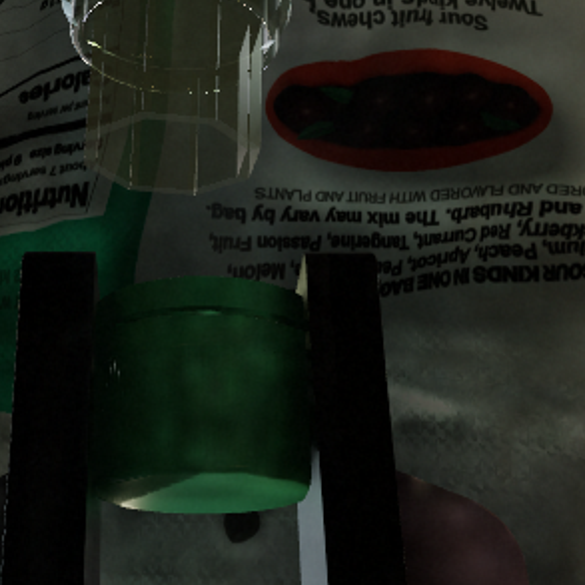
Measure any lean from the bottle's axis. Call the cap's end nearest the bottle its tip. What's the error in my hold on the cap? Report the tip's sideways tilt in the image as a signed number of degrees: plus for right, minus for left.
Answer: -2°
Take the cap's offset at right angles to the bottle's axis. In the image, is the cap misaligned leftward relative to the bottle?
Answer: No
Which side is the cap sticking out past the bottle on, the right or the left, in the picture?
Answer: right
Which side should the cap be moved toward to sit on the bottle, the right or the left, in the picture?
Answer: left
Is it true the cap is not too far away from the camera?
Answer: No
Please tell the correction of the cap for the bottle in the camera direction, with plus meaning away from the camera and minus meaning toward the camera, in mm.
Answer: -5.0 mm
